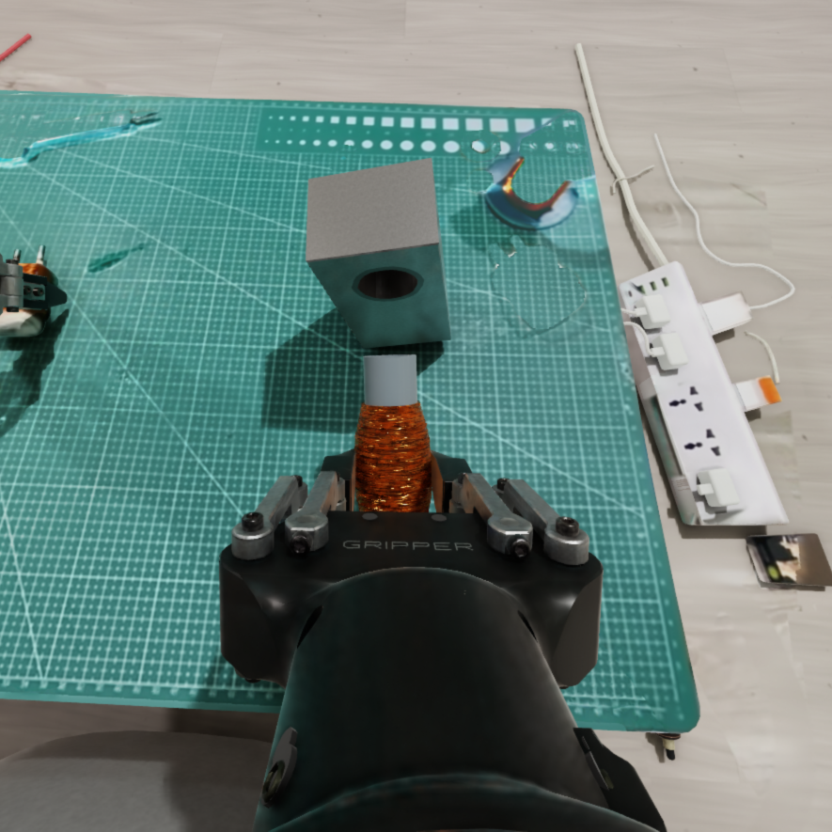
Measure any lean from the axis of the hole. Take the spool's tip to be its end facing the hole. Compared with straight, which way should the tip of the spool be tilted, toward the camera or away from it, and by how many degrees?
Away from the camera, 21°
